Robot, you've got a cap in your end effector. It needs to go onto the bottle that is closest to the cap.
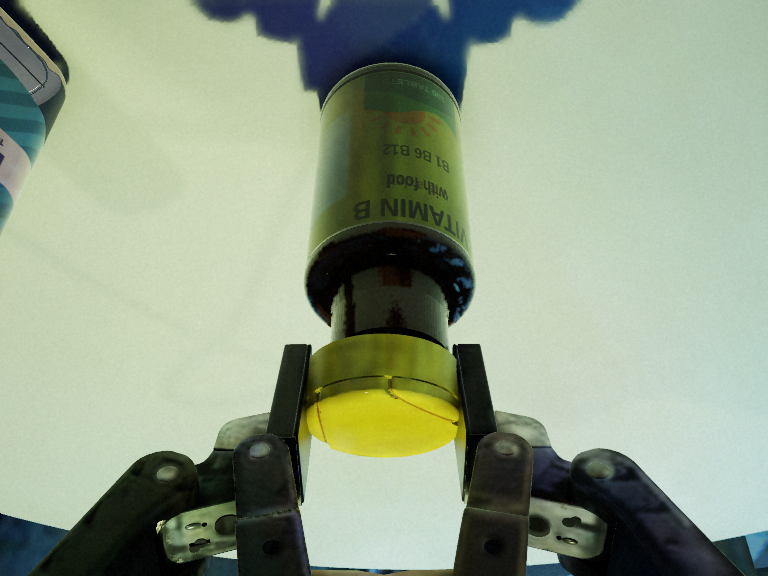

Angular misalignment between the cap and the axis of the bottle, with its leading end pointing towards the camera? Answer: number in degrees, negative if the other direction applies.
6
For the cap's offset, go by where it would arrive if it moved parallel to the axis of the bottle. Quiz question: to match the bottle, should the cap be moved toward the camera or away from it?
Away from it
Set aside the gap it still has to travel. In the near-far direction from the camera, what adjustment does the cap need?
Move it farther from the camera.
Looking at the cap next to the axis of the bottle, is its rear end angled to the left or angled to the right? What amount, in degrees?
0°
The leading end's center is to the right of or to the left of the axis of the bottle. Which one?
Left
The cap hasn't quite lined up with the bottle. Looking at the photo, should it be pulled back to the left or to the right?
It should be pulled back to the right.
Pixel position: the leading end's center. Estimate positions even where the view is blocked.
(383, 370)
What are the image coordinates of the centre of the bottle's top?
(389, 362)
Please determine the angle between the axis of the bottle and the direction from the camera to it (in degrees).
56
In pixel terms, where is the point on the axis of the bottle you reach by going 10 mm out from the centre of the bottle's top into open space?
(389, 395)
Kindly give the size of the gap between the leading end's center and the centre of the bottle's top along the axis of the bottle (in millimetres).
3.2
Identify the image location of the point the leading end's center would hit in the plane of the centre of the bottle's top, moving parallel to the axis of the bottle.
(383, 360)
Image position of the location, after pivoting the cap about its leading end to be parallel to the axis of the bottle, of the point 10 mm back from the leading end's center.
(382, 404)
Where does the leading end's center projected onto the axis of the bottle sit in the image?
(389, 373)
